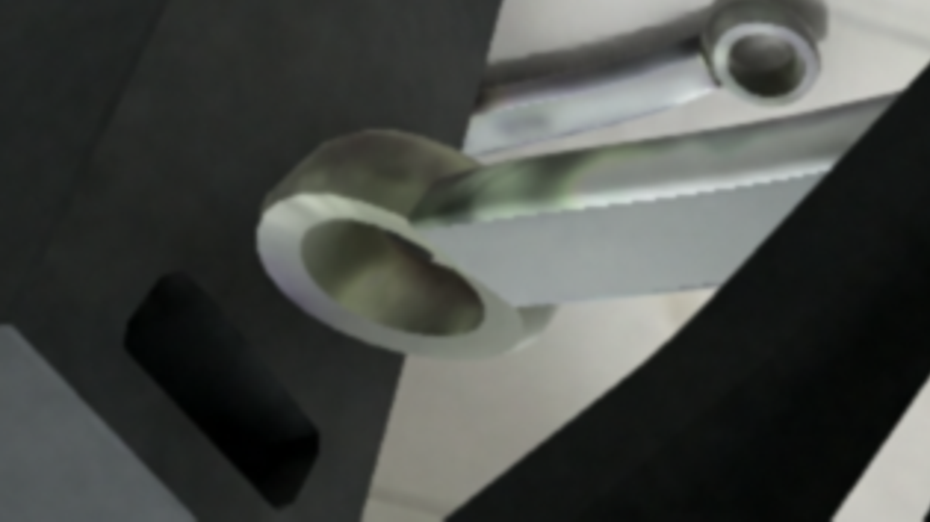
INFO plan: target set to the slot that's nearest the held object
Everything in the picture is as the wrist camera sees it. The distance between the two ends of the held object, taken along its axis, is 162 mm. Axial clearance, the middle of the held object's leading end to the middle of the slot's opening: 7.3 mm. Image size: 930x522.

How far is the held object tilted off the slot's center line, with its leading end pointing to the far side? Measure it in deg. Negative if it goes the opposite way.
16
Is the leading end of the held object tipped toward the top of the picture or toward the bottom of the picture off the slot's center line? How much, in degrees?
0°
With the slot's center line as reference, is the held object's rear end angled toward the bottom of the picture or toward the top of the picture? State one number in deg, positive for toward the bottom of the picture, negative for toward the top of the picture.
0
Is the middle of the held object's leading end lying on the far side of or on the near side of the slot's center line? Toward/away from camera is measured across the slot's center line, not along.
Far side
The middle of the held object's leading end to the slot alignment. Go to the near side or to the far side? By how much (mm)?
Near side, 2.3 mm
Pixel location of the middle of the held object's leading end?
(310, 267)
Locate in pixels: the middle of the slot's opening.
(230, 389)
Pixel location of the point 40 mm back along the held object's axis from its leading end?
(708, 178)
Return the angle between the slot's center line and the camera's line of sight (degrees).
56°
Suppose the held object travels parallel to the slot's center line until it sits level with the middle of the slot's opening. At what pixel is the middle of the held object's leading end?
(231, 284)
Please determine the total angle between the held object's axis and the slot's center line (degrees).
16°
